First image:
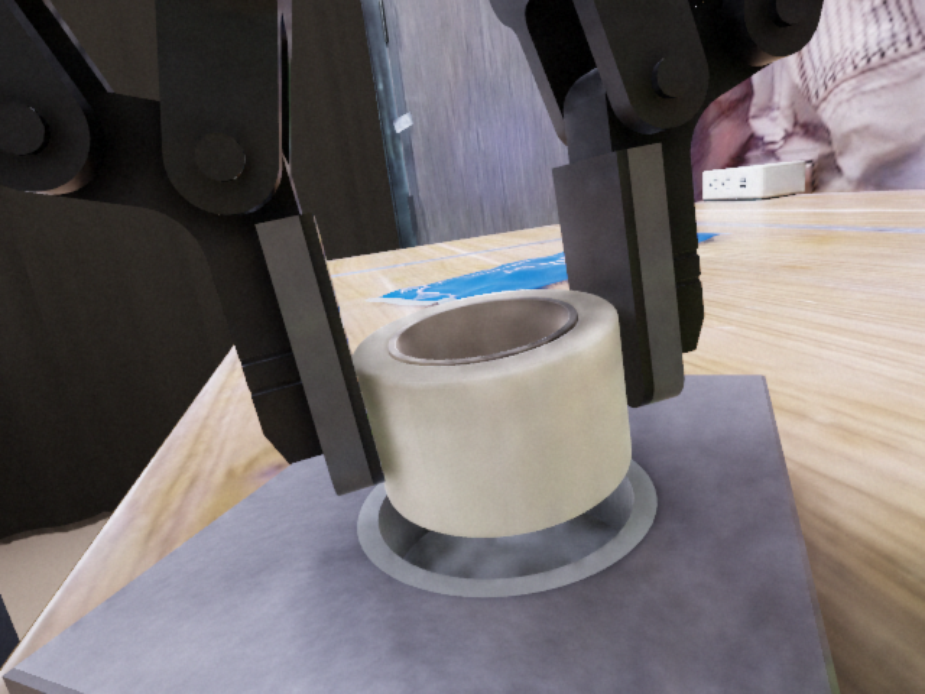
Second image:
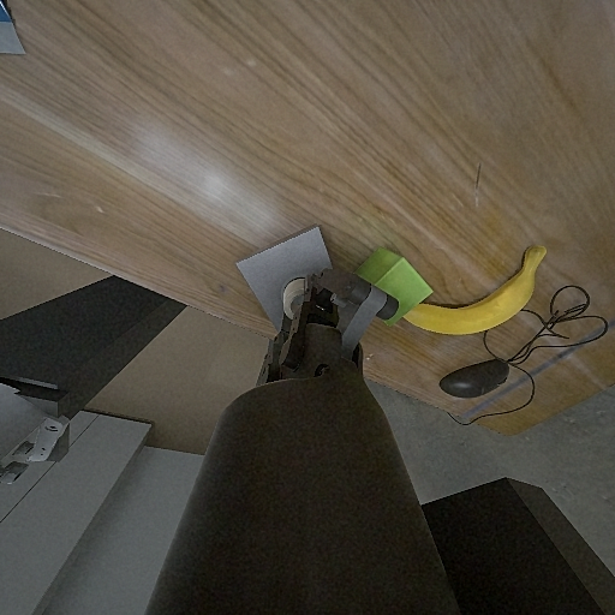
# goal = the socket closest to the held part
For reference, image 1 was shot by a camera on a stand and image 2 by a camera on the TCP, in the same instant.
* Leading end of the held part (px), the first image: (505, 458)
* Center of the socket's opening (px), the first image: (503, 495)
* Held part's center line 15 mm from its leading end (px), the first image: (490, 374)
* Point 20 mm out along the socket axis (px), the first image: (487, 379)
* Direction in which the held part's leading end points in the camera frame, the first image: [0.18, 0.93, 0.32]
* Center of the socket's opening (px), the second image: (302, 294)
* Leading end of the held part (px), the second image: (302, 295)
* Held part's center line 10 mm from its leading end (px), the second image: (302, 299)
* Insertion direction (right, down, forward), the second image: [-0.08, -0.49, 0.87]
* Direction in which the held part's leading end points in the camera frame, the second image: [-0.09, -0.56, 0.82]
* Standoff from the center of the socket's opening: 5.6 mm
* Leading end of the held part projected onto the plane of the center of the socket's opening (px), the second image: (301, 292)
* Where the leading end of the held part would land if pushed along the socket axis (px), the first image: (509, 489)
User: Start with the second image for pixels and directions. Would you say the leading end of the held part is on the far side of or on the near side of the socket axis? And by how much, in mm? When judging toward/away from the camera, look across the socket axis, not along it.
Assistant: 1.9 mm to the near side
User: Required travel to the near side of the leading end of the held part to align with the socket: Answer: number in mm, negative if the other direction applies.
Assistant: -1.9
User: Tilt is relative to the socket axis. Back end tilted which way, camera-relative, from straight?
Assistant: Away from the camera.
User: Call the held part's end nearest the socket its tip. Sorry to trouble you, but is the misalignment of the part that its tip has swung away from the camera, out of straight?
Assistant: No
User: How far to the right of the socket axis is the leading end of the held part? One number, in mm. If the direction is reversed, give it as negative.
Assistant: 0.0
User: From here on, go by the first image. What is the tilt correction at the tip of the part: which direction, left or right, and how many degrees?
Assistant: Left, 3°
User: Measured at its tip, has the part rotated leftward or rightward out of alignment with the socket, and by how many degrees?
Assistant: Rightward, 3°
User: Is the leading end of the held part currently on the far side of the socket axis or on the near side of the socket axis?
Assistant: Far side
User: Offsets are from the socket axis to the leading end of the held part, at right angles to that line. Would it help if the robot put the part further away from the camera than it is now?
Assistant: No
